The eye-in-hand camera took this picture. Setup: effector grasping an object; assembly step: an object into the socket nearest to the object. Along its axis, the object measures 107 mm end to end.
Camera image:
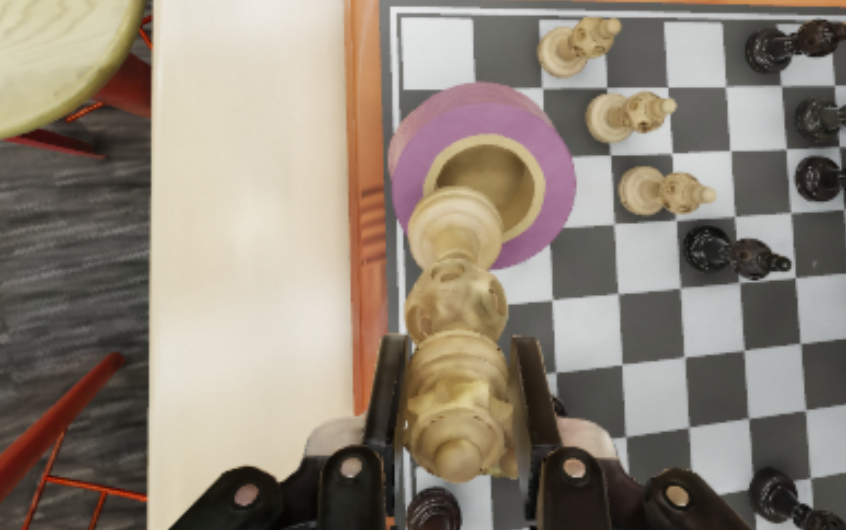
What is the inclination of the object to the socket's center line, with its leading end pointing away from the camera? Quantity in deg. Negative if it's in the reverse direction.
1

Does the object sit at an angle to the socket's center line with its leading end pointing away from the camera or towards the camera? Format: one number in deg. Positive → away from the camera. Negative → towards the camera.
1

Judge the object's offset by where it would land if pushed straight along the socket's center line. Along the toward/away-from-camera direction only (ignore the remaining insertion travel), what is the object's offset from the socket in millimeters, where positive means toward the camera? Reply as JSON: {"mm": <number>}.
{"mm": -7}

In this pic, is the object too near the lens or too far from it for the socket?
Too far
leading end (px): [455, 228]
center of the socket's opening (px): [485, 192]
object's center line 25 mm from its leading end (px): [457, 263]
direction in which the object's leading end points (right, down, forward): [-0.05, -0.32, 0.95]
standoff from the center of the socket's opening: 14 mm
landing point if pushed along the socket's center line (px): [454, 212]
